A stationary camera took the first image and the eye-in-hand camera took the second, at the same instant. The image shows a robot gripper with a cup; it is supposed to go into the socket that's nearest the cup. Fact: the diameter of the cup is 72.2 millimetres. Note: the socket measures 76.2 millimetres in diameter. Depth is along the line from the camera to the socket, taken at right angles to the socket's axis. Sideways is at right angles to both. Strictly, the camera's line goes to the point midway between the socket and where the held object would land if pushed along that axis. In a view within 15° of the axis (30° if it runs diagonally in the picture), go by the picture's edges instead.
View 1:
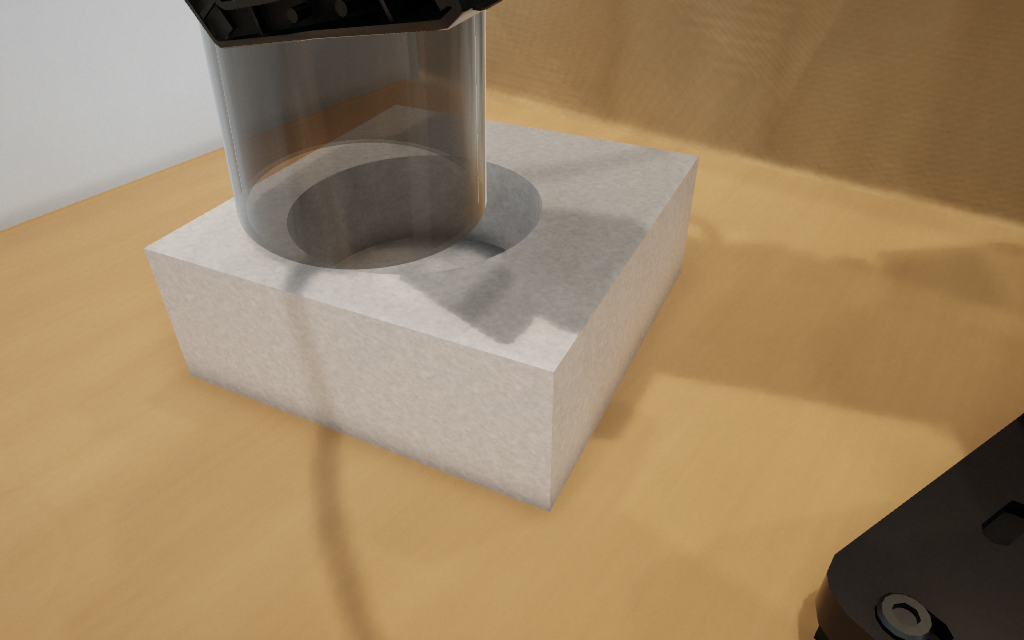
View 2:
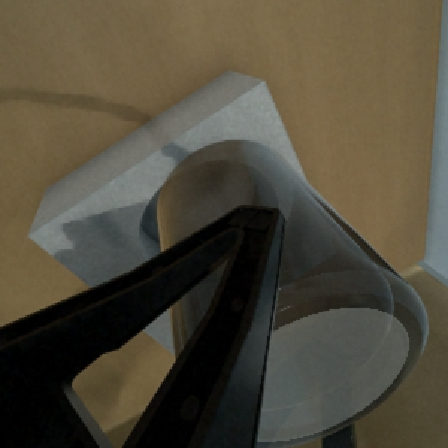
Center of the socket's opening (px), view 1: (416,206)
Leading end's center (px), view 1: (365,196)
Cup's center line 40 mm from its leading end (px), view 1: (351,63)
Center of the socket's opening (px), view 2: (213,228)
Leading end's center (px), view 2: (229,208)
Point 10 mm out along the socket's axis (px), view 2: (219,239)
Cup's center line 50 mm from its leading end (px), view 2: (265,281)
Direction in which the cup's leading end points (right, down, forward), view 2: [-0.19, -0.43, 0.88]
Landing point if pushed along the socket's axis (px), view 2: (226,204)
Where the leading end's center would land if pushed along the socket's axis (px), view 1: (367,209)
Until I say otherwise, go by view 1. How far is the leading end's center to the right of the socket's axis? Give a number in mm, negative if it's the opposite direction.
-14.7
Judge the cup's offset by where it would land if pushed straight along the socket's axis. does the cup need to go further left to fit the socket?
no
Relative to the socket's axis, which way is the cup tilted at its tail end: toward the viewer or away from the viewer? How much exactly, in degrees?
Toward, 5°
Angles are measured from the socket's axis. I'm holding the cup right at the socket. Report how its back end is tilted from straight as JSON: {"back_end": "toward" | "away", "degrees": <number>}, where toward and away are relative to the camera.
{"back_end": "toward", "degrees": 5}
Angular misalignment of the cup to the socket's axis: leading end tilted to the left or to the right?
Left
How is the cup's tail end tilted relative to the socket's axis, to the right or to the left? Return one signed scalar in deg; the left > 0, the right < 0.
-3
